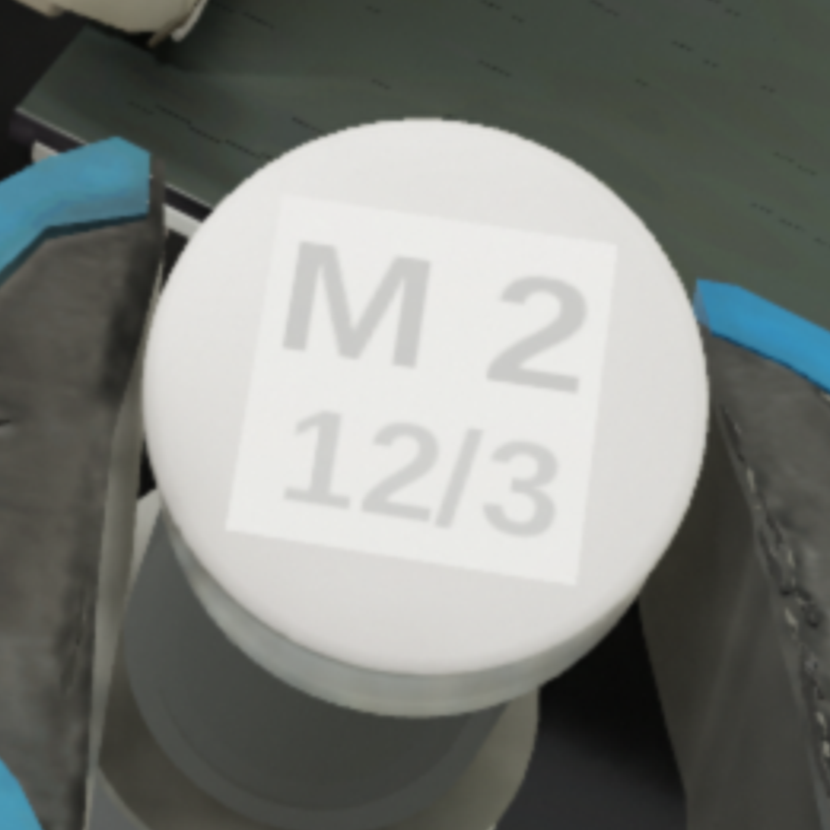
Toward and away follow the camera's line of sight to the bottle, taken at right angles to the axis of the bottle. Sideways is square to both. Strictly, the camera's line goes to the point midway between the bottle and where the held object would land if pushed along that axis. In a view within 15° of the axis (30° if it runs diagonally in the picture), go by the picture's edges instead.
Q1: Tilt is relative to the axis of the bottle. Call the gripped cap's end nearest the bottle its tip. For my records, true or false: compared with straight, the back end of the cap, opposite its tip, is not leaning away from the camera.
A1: True

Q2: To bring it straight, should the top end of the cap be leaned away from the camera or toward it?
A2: Lean it 26 degrees away from the camera.

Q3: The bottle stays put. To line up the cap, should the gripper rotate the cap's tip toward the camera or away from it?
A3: Rotate the tip 26° toward the camera.

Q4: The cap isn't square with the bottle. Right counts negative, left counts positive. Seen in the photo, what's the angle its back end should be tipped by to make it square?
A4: -3°

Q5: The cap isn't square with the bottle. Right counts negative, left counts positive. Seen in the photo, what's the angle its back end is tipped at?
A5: 3°

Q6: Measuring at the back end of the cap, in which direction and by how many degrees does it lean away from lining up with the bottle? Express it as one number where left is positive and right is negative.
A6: +3°
